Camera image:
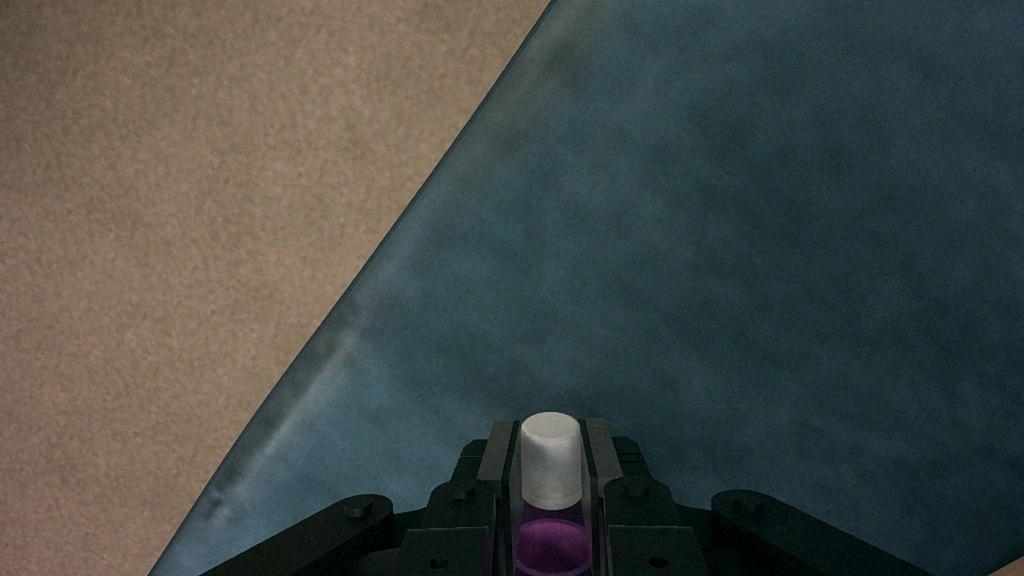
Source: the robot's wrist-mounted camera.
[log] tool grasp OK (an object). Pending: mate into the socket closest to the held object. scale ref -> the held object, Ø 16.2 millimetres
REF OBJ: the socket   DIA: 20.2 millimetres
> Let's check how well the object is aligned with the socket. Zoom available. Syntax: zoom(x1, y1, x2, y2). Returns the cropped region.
zoom(450, 346, 680, 576)
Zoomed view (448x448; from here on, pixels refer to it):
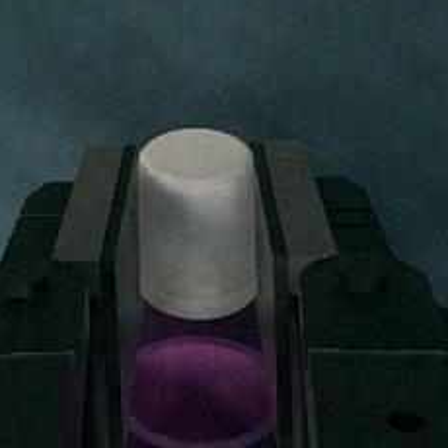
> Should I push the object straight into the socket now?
No. Tilt the object's tail end 5 degrees farther from the camera, pivoting on its leading end. Move the object 3.5 mm closer to the camera. Then guide it straight in.
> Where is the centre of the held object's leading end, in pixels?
[198, 279]
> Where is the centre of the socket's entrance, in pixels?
[198, 389]
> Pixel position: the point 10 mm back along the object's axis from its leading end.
[197, 213]
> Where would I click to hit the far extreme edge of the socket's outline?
[198, 343]
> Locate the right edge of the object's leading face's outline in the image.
[260, 279]
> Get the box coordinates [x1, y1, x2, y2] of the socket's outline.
[122, 343, 276, 442]
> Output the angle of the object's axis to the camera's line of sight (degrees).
53
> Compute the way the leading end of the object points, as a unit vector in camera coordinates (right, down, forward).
[0.03, 0.95, 0.30]
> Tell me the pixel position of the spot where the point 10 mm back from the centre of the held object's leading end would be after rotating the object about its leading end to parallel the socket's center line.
[197, 209]
